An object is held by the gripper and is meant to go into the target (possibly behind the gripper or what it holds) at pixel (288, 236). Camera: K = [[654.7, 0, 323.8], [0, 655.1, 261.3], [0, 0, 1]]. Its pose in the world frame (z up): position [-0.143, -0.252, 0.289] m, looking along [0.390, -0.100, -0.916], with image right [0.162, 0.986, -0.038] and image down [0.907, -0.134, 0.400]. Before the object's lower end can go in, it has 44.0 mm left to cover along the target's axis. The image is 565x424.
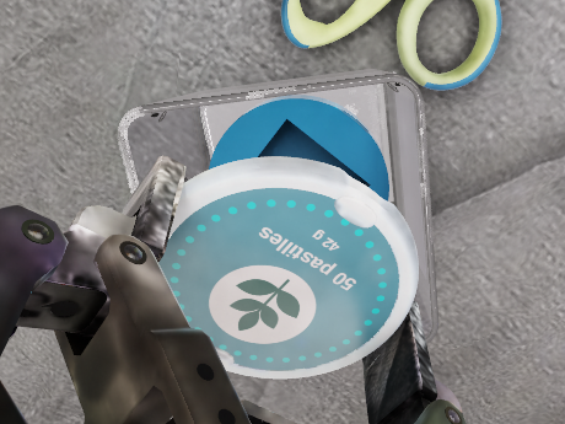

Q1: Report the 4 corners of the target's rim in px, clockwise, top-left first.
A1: x=121, y=115, x=415, y=78, x=434, y=343, x=183, y=366
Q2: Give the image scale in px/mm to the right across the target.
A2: 2.9
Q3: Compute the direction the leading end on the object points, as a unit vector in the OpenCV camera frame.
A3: [-0.03, -0.63, 0.78]
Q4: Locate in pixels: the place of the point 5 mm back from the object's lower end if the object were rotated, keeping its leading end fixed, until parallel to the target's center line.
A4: x=278, y=284
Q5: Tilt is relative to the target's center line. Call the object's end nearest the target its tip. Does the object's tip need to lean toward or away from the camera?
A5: It needs to lean away from the camera.
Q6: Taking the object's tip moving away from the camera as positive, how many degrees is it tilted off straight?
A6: -14°
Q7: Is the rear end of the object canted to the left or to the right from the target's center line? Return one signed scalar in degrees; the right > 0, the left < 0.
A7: +7
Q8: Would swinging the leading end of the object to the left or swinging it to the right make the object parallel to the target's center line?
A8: Right
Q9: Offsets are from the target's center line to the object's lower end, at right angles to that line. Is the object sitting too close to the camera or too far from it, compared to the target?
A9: Too close
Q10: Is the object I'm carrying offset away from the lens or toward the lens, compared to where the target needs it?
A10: It's offset toward the lens.
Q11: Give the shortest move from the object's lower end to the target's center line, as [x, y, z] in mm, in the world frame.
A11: [4.8, -2.5, 0.0]
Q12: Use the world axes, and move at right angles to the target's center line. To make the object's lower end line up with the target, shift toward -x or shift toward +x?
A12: +x
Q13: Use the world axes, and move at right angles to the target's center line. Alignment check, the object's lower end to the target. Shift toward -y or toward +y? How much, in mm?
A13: -y, 3 mm
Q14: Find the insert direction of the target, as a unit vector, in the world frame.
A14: [0.00, 0.00, -1.00]
